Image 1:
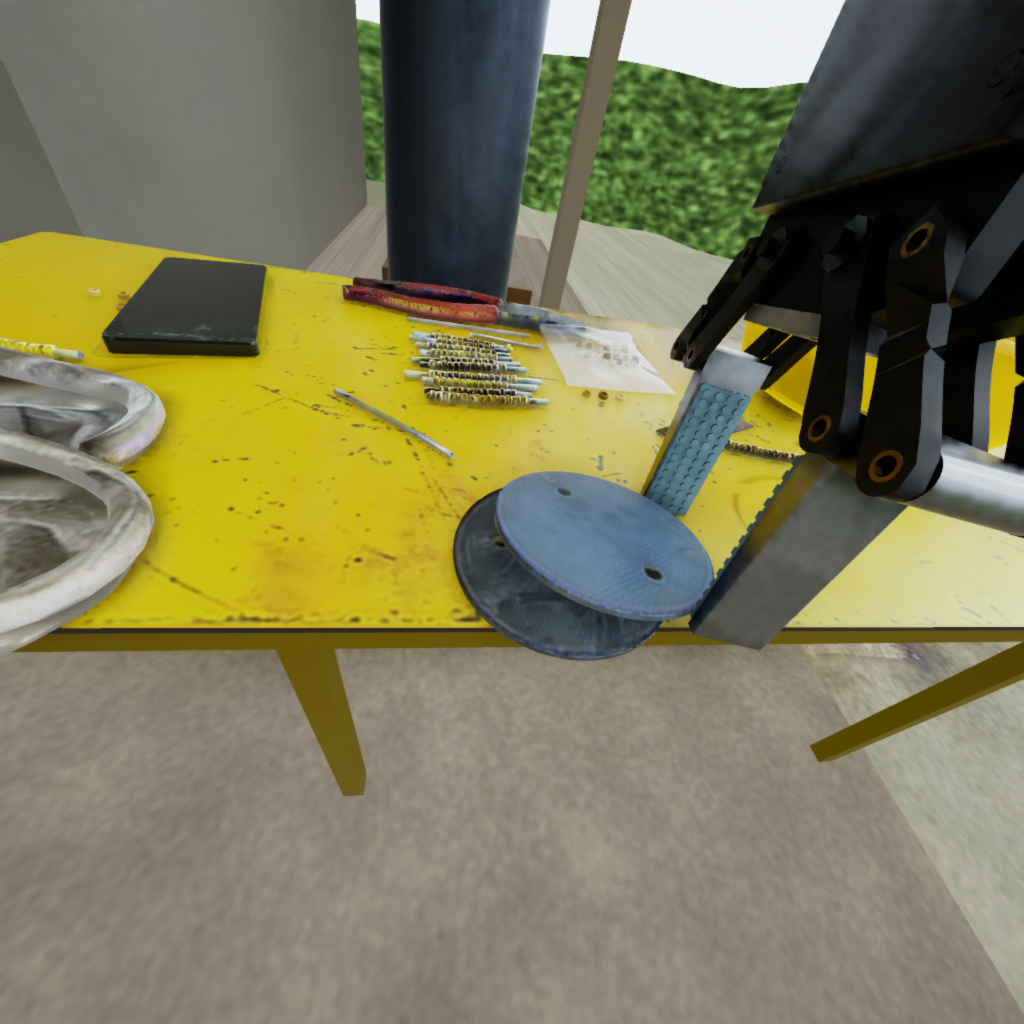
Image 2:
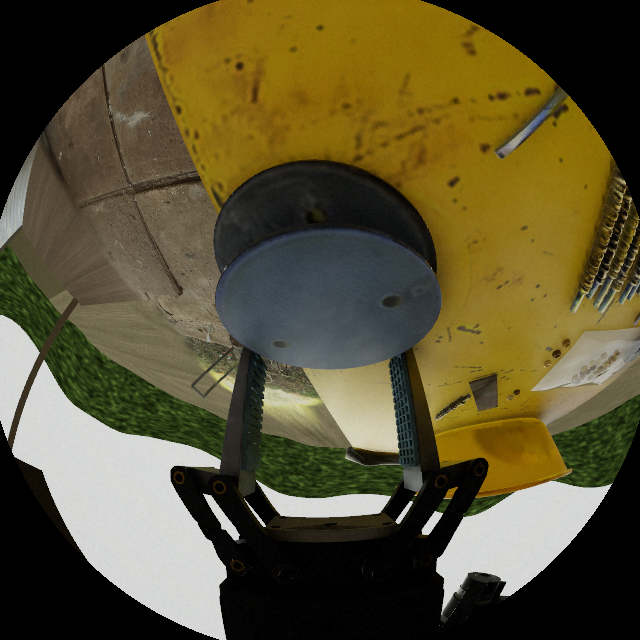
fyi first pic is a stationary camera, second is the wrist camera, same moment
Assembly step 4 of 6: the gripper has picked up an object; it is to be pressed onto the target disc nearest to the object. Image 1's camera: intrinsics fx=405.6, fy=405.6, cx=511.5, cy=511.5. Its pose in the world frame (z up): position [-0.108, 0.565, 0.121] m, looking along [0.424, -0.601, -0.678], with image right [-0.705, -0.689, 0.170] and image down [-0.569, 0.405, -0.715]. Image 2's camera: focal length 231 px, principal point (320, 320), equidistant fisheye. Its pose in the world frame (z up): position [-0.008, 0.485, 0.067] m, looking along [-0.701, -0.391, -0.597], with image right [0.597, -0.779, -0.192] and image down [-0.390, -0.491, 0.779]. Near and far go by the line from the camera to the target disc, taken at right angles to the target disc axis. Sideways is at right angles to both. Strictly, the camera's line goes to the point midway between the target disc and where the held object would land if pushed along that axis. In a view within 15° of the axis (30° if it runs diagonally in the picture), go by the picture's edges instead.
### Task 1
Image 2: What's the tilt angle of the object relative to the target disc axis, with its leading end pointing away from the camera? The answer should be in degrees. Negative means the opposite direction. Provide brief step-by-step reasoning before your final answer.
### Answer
Leading end at (328, 321)
10 mm back along its center line: (328, 343)
If it were straight, that would be at (323, 342)
The difference has a component of 0.3 px away from the camera
At about 1.42 px/mm, that's 0.3 / 1.42 = 0.2 mm
Its tail end leans asin(0.2 / 10) = 1° that way, so its leading end points toward the camera
=> -1
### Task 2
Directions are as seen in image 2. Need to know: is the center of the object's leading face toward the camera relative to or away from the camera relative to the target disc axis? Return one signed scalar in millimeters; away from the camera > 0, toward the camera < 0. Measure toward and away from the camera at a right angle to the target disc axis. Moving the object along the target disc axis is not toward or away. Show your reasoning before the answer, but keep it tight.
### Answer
Image 2: leading end at (328, 321), target disc at (317, 278)
Image 1: leading end at (601, 532), target disc at (563, 553)
Let g be the gap along the axis, d the offset away from image 2's camera, and s the offset to the right in image 2
s ≈ 8.1 mm
In image 2 it looks 14.7 mm out along the axis: 0.69 g + 0.72 d - 0.05 s = 14.7
In image 1 it looks 11.0 mm across the axis (right is positive): 1.0 d - 0.1 s = 11.0
Solving: g = 9.6 mm, d = 11.8 mm
=> 11.8
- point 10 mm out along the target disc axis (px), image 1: (570, 536)
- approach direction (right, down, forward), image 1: [-0.17, 0.72, 0.68]
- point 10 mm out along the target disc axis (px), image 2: (311, 297)
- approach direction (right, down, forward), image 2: [0.19, -0.78, 0.60]
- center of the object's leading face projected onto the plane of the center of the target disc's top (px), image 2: (332, 303)
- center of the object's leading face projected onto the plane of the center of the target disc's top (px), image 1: (594, 548)
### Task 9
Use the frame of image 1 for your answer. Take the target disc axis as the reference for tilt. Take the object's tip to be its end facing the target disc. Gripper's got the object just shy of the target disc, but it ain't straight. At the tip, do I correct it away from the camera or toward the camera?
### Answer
Away
